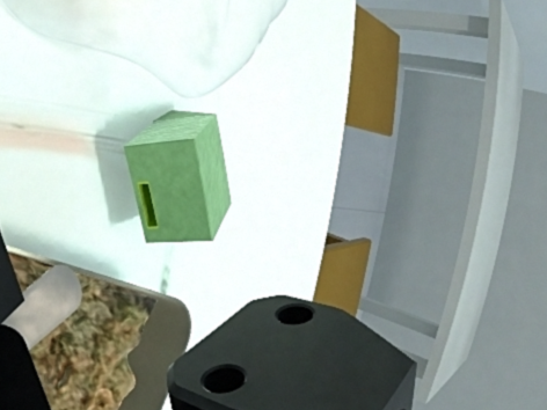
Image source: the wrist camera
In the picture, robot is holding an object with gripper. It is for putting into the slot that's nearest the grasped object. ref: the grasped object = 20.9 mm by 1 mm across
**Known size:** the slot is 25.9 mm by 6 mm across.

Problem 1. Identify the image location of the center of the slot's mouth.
(148, 205)

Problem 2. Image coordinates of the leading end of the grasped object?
(76, 277)

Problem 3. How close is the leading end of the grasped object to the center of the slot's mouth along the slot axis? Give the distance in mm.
85.1 mm

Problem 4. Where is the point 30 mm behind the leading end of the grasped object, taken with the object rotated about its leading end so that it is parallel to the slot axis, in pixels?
(44, 315)

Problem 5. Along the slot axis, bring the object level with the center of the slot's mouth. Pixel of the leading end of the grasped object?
(141, 202)

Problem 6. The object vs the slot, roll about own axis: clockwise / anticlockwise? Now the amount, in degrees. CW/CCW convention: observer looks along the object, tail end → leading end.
anticlockwise, 19 degrees

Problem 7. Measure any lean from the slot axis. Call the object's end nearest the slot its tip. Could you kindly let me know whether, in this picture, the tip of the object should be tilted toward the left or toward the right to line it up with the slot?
The tip should be tilted toward the left.

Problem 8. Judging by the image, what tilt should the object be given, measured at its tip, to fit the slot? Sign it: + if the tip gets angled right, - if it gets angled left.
-7°

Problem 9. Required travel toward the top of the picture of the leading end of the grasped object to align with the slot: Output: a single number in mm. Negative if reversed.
-0.9
